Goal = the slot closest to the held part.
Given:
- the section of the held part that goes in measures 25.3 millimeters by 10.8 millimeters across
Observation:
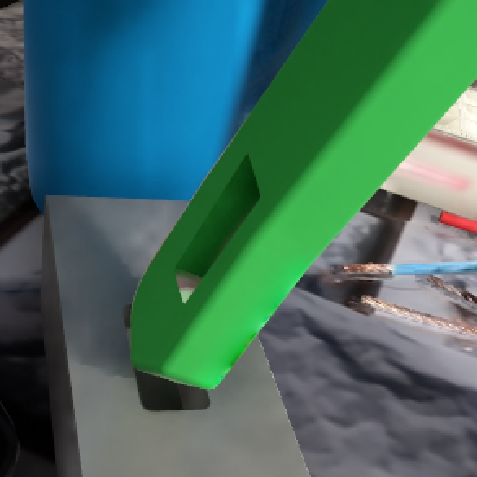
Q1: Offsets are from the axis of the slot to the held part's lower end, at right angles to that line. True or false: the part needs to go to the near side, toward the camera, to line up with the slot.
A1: False
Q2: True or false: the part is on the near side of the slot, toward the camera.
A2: True
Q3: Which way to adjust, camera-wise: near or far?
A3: Far.
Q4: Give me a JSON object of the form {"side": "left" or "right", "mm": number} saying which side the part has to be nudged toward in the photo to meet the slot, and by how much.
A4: {"side": "right", "mm": 1.6}
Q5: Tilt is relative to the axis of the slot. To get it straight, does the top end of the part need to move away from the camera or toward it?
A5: Toward
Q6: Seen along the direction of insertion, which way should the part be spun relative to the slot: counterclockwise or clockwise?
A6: It should be spun counterclockwise.
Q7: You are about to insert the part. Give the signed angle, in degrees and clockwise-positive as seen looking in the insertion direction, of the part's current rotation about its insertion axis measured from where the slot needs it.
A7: +4°
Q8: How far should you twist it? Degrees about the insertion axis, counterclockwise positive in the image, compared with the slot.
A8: +4
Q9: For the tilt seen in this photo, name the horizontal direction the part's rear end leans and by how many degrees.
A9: Right, 20°
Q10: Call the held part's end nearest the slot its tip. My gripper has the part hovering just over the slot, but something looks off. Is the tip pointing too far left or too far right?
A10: Too far left.
